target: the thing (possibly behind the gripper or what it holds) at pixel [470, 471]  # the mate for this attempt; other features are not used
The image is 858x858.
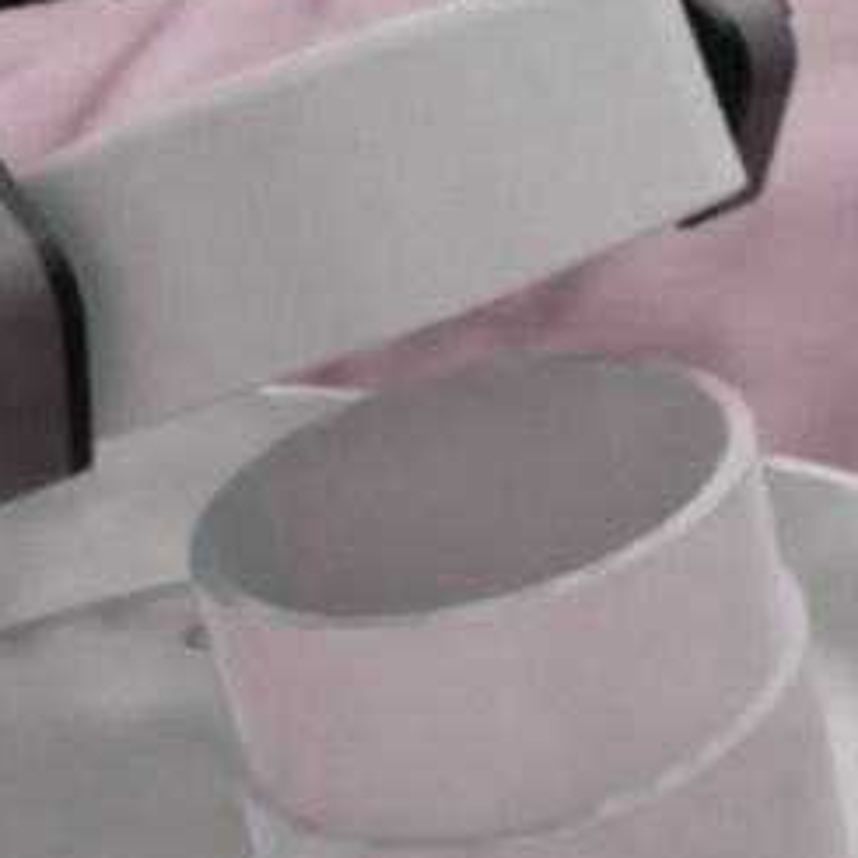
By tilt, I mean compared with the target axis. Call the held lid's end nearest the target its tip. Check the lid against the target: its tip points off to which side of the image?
Right

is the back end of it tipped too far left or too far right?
left

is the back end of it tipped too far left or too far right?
left

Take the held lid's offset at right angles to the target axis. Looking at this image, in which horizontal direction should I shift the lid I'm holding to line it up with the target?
To the right.

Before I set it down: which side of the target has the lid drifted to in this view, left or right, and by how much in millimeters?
Left, 1.2 millimeters

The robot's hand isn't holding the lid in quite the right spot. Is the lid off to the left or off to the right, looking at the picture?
It's off to the left.

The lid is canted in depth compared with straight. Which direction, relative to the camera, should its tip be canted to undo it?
Away from the camera

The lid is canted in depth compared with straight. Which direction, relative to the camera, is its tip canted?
Toward the camera

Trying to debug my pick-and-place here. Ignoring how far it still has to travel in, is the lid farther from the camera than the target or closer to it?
Farther

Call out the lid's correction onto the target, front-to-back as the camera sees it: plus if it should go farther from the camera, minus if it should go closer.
-2.2 mm
